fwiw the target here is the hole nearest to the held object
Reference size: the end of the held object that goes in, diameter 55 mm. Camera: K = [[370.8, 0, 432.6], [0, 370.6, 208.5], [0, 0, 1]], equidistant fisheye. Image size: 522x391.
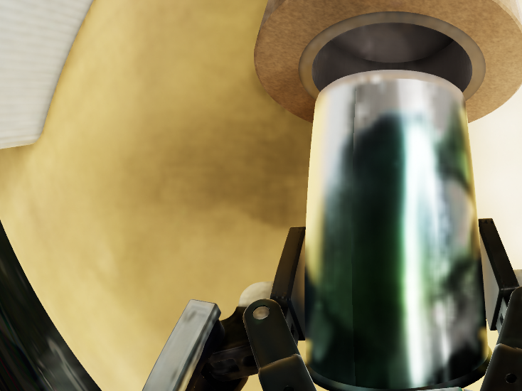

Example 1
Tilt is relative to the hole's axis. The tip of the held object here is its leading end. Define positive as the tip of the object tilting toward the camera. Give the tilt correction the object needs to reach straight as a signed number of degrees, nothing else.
-14
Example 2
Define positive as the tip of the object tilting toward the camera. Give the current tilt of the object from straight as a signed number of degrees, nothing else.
14
